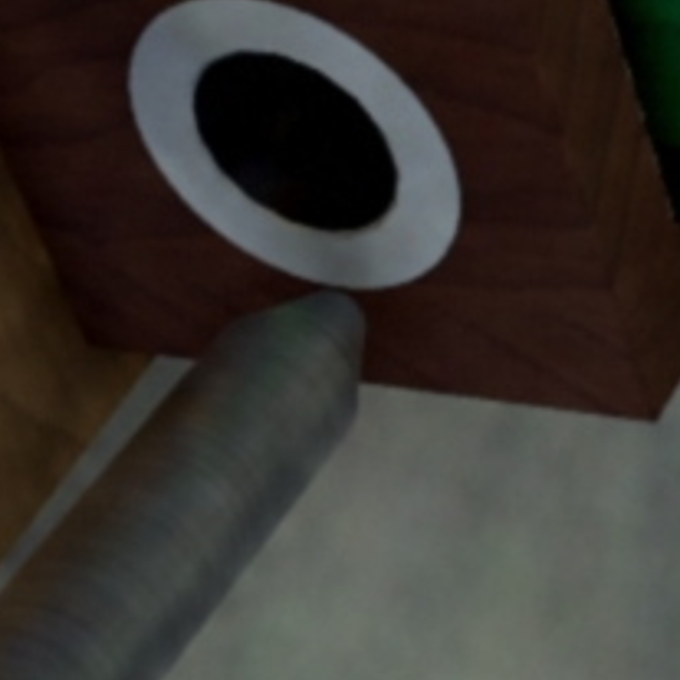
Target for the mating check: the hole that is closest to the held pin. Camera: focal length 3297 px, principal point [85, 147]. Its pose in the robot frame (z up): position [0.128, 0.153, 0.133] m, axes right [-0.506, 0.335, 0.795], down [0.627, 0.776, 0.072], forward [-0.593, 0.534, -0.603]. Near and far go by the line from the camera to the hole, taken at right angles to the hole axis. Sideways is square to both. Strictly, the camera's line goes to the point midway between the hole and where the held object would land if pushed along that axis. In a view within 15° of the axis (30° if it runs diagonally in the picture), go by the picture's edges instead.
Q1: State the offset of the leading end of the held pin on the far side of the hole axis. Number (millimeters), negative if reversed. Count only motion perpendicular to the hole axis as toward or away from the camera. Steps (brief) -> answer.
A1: Leading end at [337, 316], hole at [293, 143]
Gap along the axis ≈ 3.2 mm
Pushed straight in, it lands at [363, 280]
Its miss has a component of 69.1 px further from the camera
Scale that way ≈ 10.72 px/mm
Offset = 69.1 / 10.72 = 6.4 mm
So: 6.4
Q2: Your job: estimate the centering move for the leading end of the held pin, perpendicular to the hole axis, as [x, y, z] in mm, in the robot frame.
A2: [0.0, -10.1, -1.2]
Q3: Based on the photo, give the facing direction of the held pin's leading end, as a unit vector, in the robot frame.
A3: [-0.96, 0.22, -0.15]
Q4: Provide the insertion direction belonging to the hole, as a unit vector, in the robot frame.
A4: [-1.00, 0.00, 0.01]
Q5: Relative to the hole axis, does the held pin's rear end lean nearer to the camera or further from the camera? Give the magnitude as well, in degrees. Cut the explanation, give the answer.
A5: Nearer, 16 deg
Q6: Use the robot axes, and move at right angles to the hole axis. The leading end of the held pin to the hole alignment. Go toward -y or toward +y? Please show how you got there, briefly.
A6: Move to the right ≈ -7.8 mm, along [0.01, 0.69, 0.72]
Move further from the camera ≈ -6.4 mm, along [-0.01, 0.72, -0.69]
y: -7.8 × 0.69 + -6.4 × 0.72 = -10.0 mm
So: -y
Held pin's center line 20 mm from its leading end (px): [190, 499]
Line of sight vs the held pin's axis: 38 deg
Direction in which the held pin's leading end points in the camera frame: [0.45, -0.44, 0.78]
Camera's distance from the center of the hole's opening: 18.6 cm
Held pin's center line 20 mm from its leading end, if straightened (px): [162, 560]
